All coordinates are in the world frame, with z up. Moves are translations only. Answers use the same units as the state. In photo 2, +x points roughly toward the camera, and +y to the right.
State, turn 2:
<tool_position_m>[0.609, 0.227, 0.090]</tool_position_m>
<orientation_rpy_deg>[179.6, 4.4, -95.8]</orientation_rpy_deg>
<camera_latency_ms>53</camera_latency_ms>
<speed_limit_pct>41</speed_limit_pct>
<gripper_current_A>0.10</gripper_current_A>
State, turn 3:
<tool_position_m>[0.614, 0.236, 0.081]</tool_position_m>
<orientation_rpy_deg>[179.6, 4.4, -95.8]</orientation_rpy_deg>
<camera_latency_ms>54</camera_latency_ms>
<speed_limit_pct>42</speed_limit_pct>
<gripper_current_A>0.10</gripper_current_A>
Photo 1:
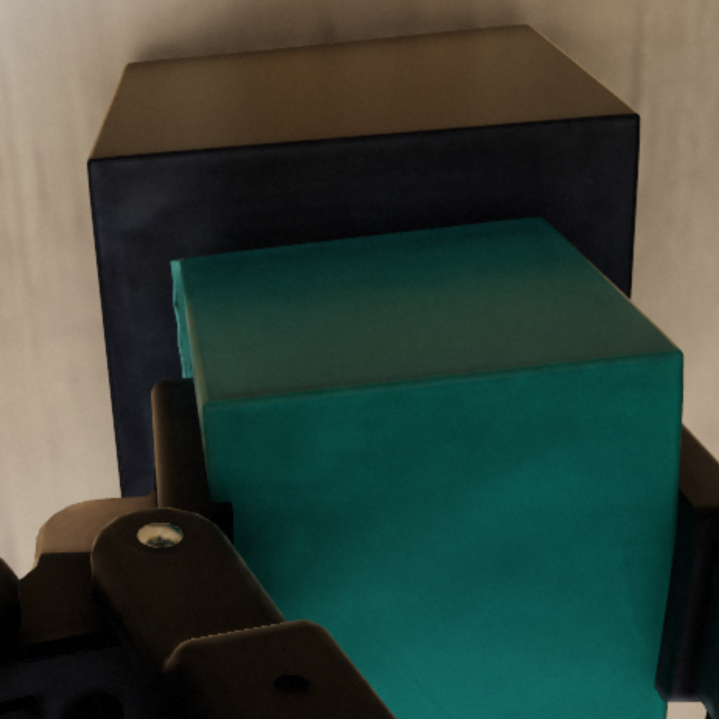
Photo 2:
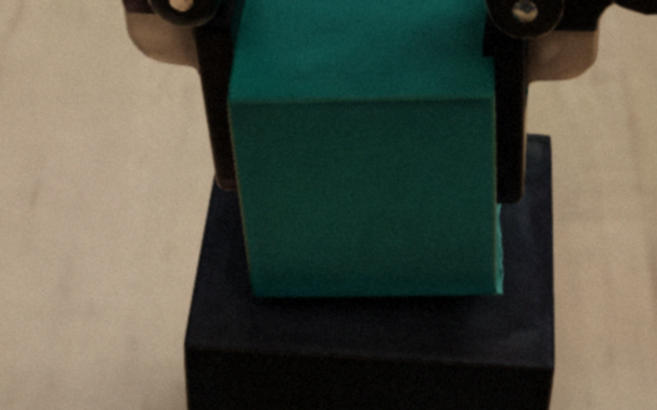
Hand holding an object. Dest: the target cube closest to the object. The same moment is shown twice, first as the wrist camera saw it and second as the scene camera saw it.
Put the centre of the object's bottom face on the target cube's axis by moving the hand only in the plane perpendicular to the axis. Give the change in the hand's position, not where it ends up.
[0.001, 0.000, 0.000]
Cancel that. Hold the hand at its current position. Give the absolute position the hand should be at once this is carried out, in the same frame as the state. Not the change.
[0.614, 0.236, 0.081]
